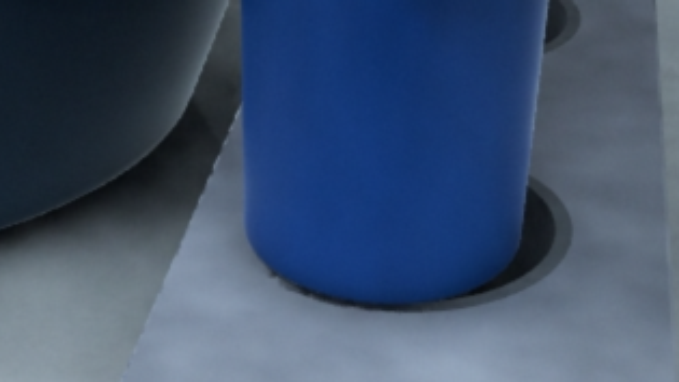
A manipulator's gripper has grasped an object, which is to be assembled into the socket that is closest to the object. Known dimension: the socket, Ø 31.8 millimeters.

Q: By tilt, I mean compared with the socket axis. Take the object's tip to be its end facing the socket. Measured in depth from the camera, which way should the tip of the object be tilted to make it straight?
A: Toward the camera
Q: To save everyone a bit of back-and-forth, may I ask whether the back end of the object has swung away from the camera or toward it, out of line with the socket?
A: Toward
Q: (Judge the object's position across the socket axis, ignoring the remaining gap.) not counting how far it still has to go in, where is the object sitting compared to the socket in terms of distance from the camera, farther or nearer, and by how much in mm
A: nearer, 3 mm
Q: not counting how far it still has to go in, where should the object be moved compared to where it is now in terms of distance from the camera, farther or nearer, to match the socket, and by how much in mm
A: farther, 3 mm
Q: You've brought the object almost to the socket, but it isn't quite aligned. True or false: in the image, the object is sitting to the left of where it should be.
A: True
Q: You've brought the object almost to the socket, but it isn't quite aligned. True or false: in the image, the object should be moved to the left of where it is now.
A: False
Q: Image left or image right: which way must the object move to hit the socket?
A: Image right
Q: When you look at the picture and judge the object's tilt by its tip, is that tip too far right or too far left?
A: The tip is too far left.
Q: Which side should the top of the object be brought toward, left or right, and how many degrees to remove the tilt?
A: Left, 3°
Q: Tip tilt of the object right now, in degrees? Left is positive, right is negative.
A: +3°
